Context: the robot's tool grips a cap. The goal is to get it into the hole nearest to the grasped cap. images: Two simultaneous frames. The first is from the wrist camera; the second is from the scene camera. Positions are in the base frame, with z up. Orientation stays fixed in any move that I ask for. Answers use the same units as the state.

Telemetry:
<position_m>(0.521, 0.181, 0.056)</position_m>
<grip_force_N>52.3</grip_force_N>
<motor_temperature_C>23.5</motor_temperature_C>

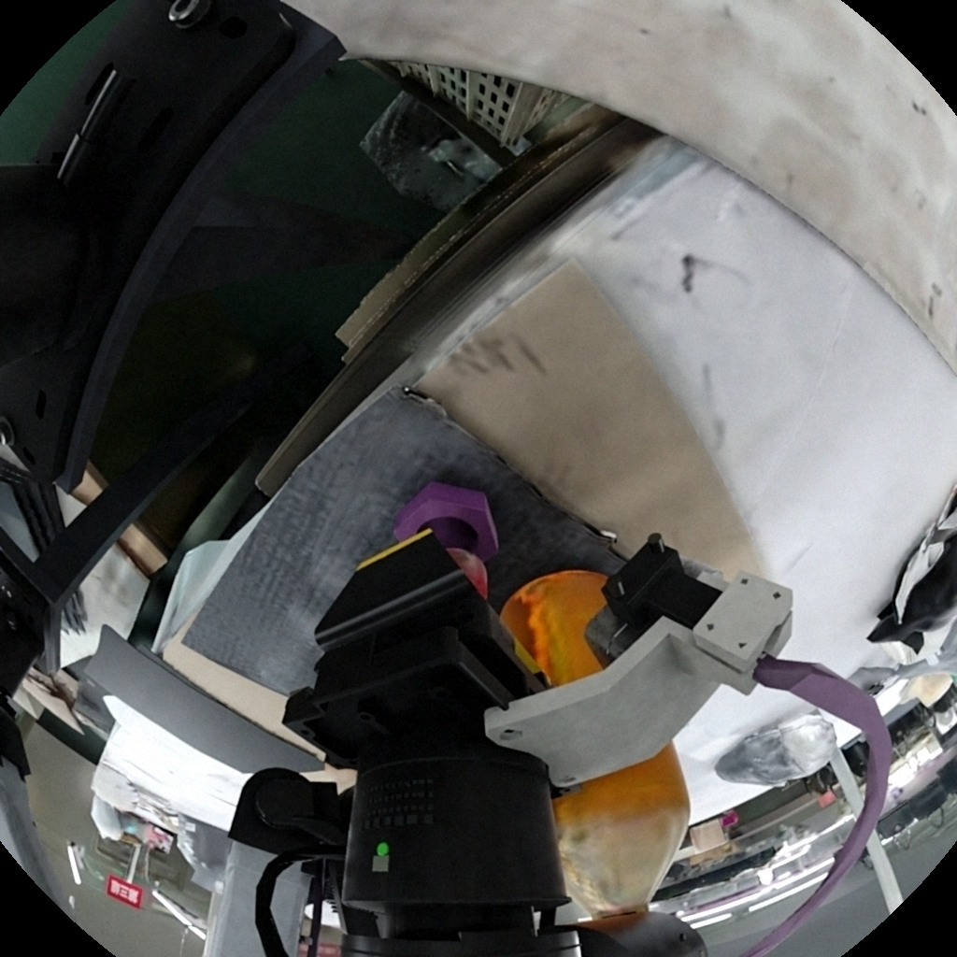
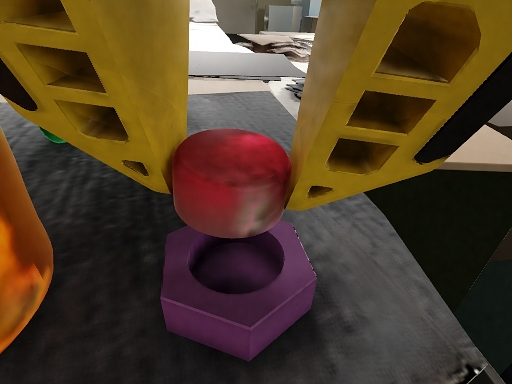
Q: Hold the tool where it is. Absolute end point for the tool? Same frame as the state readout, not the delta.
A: (0.521, 0.181, 0.056)
